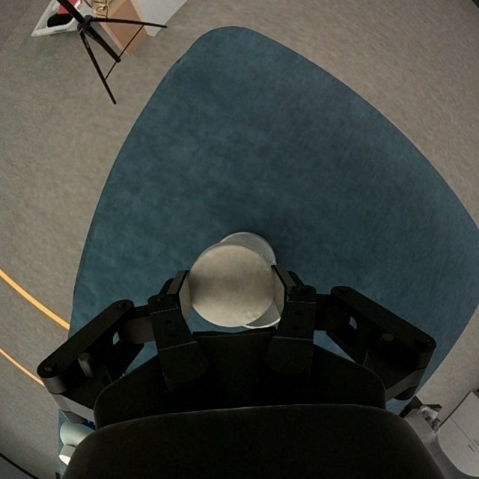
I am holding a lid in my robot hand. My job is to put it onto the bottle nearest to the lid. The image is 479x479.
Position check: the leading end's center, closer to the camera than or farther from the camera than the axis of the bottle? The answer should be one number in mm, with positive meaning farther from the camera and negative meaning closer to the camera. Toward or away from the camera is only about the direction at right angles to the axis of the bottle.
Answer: -23.1
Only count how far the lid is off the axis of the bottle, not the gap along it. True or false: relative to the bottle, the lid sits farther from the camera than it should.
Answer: False
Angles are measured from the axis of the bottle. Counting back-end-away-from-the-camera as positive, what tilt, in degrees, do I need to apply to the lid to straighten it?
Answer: 4 degrees
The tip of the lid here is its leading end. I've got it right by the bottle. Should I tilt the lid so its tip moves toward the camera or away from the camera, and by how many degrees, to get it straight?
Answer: Tip toward the camera, 4°
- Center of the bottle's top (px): (259, 301)
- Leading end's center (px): (230, 279)
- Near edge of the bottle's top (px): (253, 270)
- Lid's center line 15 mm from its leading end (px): (231, 286)
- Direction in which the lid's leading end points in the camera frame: [-0.05, -0.15, 0.99]
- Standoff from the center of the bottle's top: 2.7 mm
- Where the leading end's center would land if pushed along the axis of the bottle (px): (230, 277)
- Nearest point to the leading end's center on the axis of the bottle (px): (259, 302)
